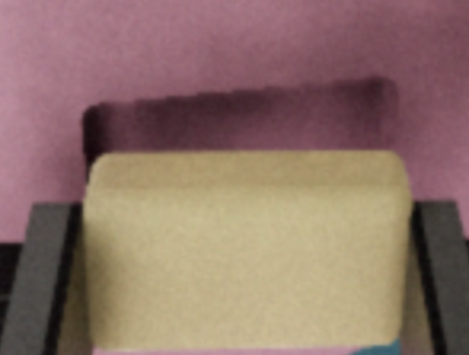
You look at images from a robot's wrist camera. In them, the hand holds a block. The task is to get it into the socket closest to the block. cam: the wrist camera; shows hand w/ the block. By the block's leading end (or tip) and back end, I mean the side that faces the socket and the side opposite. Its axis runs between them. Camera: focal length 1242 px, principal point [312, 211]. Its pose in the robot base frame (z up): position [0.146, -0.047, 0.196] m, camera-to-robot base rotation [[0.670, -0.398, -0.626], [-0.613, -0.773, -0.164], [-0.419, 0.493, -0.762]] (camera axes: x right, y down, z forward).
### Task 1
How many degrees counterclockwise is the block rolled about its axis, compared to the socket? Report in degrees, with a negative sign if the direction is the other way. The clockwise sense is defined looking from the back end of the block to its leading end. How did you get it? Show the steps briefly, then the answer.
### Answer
Across its leading end, its midline runs from [95, 224] to [396, 220]
Matched to the socket, that would run from [96, 228] to [396, 217]
So it's rolled about 1° clockwise
Answer: -1
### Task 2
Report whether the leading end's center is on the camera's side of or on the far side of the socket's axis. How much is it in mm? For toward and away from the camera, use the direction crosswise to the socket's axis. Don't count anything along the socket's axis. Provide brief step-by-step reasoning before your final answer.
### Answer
Leading end at [247, 222], socket at [242, 168]
Gap along the axis ≈ 9.0 mm
Pushed straight in, it lands at [238, 184]
Its miss has a component of 14.8 px away from the camera
Scale that way ≈ 5.38 px/mm
Offset = 14.8 / 5.38 = 2.8 mm
Answer: 2.8 mm to the far side
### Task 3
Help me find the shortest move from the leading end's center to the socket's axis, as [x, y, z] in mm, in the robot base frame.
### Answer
[2.5, 1.6, -0.2]
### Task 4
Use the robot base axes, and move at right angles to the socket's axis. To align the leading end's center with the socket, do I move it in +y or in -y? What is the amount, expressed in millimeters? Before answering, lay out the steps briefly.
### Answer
Move right ≈ 1.2 mm, along [0.71, -0.43, -0.56]
Move away from the camera ≈ -2.7 mm, along [-0.61, -0.77, -0.18]
y: 1.2 × -0.43 + -2.7 × -0.77 = 1.6 mm
Answer: 1.6 mm +y
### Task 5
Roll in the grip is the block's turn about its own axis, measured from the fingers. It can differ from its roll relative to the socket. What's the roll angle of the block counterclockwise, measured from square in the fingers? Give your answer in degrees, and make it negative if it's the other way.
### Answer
0
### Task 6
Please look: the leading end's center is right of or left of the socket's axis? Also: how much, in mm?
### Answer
1.2 mm left
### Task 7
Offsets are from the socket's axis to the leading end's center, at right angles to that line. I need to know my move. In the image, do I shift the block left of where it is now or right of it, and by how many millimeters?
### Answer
Right of it, 1.2 mm
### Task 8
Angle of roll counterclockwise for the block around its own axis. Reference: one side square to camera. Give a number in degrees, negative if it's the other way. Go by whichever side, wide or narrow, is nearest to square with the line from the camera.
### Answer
1
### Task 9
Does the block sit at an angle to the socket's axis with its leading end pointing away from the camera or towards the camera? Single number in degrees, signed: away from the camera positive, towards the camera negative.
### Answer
12
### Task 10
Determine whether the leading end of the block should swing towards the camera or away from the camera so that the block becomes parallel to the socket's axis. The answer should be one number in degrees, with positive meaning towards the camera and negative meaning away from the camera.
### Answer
12
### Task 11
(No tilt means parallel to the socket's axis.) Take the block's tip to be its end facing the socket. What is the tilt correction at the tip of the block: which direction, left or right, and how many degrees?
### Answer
Left, 6°
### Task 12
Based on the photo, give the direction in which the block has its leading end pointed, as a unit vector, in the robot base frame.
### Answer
[-0.39, 0.25, -0.88]
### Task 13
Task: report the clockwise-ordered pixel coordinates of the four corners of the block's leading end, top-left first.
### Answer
[89, 148], [400, 145], [393, 291], [101, 296]
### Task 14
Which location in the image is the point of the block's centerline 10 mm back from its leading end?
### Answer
[247, 258]
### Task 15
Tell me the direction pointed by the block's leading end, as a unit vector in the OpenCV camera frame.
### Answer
[-0.05, -0.48, 0.88]
